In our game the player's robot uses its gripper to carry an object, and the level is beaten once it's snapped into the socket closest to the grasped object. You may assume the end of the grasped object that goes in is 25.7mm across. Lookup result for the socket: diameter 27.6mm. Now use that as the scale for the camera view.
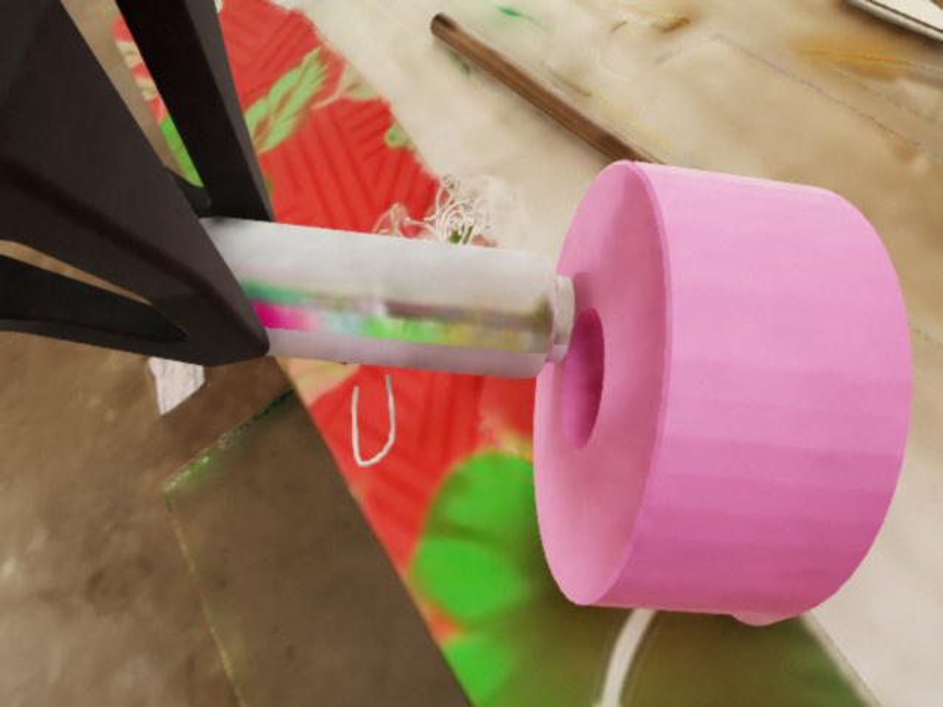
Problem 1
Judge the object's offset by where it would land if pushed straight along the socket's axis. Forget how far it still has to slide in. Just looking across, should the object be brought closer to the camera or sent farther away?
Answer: closer
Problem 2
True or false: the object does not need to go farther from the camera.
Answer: True
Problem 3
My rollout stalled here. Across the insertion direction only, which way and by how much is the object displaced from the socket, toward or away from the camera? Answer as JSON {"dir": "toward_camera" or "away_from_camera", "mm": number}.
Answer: {"dir": "away_from_camera", "mm": 11}
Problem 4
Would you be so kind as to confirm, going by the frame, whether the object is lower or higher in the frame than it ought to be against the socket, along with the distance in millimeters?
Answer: Higher, 11 mm
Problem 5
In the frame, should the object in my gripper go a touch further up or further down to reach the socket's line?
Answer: down
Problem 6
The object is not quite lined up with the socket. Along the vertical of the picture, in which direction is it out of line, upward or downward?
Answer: Upward
